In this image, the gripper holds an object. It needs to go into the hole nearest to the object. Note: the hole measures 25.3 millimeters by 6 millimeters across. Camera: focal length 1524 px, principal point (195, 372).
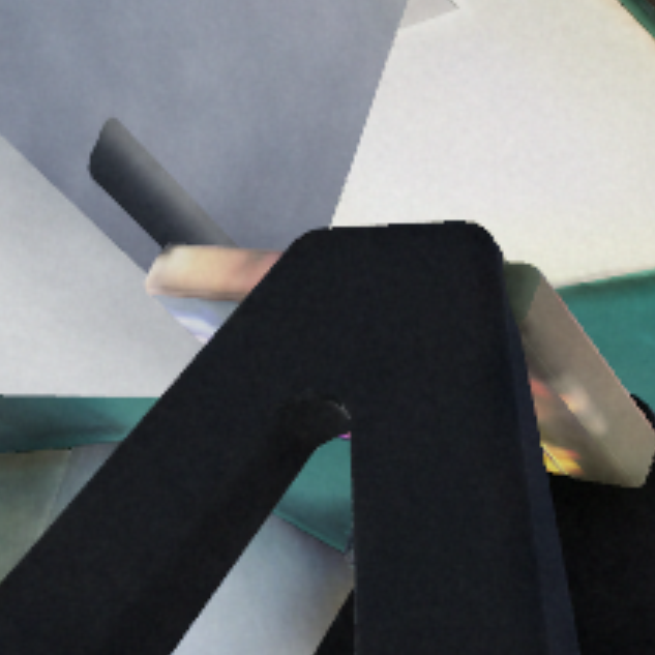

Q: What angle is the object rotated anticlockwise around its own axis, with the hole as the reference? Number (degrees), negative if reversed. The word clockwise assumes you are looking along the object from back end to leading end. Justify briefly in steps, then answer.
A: Across its leading end, its midline runs from (217, 366) to (239, 319)
Matched to the hole, that would run from (217, 366) to (239, 319)
So it's rolled about 0°
Final answer: 0
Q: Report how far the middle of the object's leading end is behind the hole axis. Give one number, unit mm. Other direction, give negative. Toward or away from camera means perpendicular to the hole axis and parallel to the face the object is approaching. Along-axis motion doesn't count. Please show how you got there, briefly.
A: Leading end at (228, 342), hole at (183, 228)
Gap along the axis ≈ 6.2 mm
Pushed straight in, it lands at (171, 343)
Its miss has a component of 17.7 px toward the viewer
Scale that way ≈ 7.46 px/mm
Offset = 17.7 / 7.46 = 2.4 mm
Final answer: -2.4
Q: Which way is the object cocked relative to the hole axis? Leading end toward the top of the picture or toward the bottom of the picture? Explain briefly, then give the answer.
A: Leading end at (228, 342)
30 mm back along its center line: (552, 378)
If it were straight, that would be at (564, 337)
The difference has a component of 38.7 px toward the bottom of the picture
At about 14.26 px/mm, that's 38.7 / 14.26 = 2.7 mm
Its back end leans asin(2.7 / 30) = 5° that way, so its leading end points toward the top of the picture
Final answer: Up
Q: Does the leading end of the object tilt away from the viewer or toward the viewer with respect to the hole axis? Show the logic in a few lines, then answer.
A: If it were straight, the object would be seen about 52° from end-on
It's seen about 49° from end-on
Its back end leans 52 - 49 = 3° toward the viewer, so its leading end points away from the viewer
Final answer: Away
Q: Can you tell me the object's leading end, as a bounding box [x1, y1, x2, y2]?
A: [134, 238, 310, 435]
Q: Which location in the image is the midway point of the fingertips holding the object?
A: (488, 319)
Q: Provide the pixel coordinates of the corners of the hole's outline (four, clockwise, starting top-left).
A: (109, 110), (269, 279), (250, 334), (84, 170)
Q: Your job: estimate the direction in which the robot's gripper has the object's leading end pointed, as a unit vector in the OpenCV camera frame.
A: [-0.74, -0.10, 0.67]
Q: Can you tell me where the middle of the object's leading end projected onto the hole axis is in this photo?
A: (240, 224)
